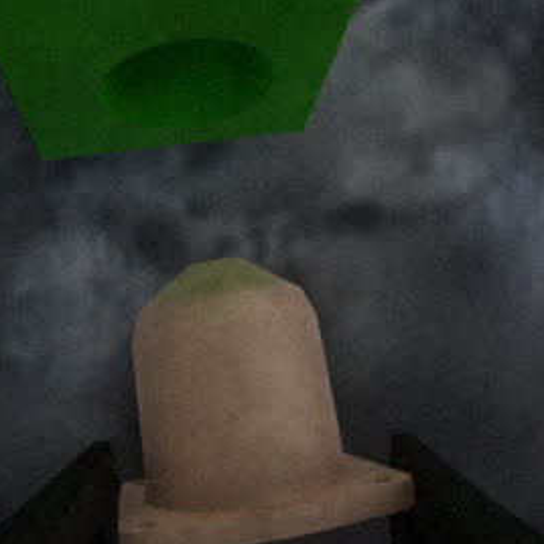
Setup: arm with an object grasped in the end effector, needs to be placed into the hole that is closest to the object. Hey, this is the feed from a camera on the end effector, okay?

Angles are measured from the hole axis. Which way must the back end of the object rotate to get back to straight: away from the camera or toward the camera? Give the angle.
Toward the camera, 5°

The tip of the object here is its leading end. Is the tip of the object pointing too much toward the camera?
Yes

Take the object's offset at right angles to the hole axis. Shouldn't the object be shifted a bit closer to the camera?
Yes
